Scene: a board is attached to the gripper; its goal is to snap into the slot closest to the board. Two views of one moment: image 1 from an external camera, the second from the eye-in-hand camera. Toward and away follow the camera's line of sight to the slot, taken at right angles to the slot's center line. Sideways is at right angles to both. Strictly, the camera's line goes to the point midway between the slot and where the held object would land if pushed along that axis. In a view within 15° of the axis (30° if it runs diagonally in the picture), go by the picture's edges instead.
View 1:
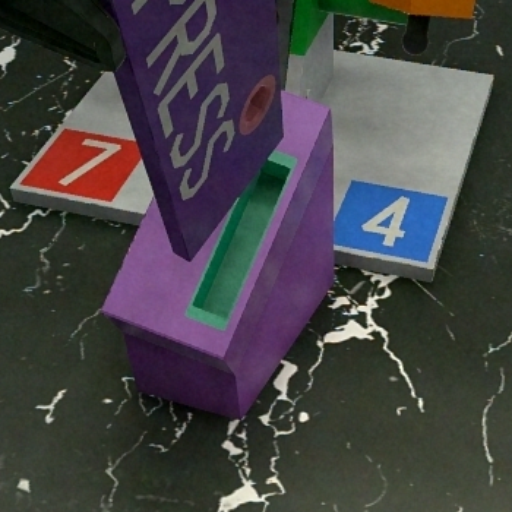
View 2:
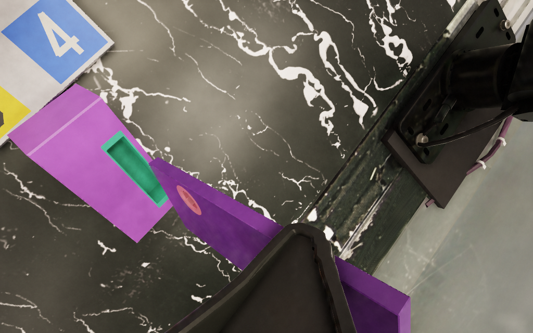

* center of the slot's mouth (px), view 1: [242, 235]
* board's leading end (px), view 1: [229, 193]
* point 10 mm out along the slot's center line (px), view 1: [238, 225]
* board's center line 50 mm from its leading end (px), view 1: [211, 90]
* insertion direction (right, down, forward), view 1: [0.00, 0.19, 0.98]
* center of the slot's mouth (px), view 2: [141, 173]
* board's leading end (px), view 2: [172, 194]
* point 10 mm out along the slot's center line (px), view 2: [150, 179]
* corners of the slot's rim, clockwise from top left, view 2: [106, 150], [123, 135], [170, 190], [157, 204]
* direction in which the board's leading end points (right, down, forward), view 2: [-0.69, -0.28, 0.67]
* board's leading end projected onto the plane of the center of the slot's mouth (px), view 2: [140, 171]
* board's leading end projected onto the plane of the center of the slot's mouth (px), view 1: [244, 230]
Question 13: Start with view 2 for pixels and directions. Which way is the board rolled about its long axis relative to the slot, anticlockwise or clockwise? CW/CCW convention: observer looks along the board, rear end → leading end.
clockwise
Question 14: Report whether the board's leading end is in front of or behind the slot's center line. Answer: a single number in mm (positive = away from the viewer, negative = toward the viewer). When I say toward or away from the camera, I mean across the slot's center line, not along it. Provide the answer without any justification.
-1.8
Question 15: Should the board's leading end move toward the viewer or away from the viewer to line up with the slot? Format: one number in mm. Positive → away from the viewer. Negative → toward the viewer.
1.8
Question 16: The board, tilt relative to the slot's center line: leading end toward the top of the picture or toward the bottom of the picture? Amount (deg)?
down, 1°
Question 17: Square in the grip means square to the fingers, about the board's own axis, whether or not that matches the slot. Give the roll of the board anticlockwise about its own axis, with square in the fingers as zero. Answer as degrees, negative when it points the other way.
-1
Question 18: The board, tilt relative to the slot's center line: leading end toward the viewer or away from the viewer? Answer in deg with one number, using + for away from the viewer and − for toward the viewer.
8
